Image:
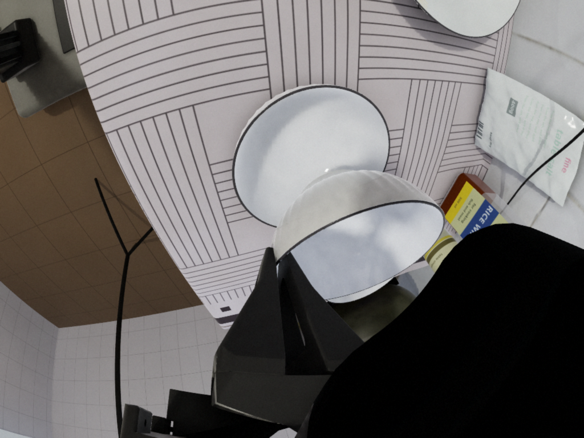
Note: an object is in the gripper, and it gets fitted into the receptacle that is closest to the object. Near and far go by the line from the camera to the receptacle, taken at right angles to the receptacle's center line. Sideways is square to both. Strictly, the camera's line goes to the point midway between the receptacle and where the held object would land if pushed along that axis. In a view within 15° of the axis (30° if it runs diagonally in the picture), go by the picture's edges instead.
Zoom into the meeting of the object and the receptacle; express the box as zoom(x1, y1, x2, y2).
zoom(80, 30, 380, 330)
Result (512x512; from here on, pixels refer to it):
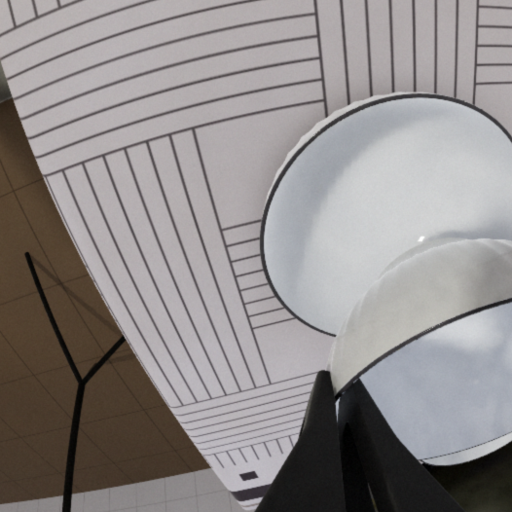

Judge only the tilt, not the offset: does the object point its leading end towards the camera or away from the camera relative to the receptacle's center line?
Towards

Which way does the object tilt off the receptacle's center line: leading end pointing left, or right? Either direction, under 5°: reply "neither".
Right

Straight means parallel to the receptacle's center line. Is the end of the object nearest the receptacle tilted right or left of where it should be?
right

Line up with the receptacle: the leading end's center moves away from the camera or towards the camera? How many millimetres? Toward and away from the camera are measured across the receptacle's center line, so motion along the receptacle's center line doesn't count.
24.2 mm towards

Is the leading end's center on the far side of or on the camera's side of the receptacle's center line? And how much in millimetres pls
24.2 mm to the far side
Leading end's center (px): (434, 285)
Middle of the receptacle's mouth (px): (407, 236)
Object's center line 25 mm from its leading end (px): (454, 332)
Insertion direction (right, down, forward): [-0.28, -0.67, 0.69]
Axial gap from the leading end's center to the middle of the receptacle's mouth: 7.7 mm
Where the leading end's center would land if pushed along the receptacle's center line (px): (427, 274)
